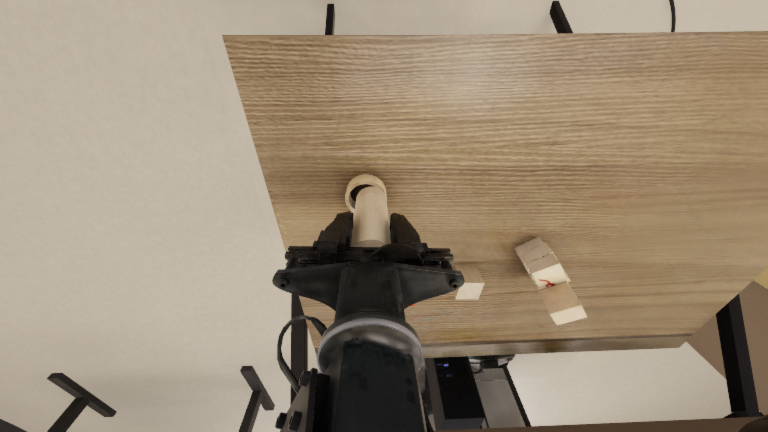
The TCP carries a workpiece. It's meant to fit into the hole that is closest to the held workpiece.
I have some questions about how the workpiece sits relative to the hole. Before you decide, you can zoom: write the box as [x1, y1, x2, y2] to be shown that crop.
[300, 180, 420, 300]
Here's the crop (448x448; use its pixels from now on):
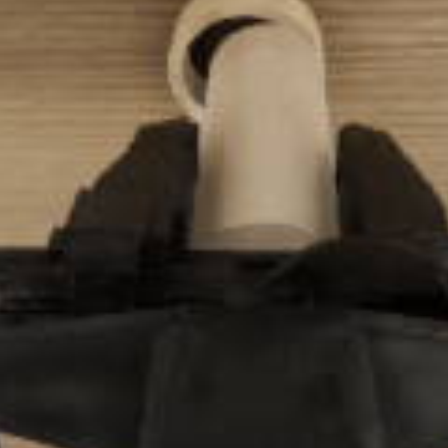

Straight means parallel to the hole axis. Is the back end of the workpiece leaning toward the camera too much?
Yes

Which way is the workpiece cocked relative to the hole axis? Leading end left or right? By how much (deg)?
left, 0.3°

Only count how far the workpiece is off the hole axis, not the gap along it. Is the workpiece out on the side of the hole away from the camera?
No

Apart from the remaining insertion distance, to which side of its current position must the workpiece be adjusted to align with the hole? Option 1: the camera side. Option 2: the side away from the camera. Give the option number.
2
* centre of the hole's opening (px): [246, 72]
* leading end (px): [266, 76]
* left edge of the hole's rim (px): [182, 70]
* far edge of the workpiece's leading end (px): [264, 126]
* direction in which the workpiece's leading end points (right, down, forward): [-0.04, -0.47, 0.88]
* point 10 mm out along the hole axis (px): [244, 92]
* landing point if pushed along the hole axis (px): [266, 67]
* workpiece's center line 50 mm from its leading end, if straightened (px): [263, 193]
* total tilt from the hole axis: 5.4°
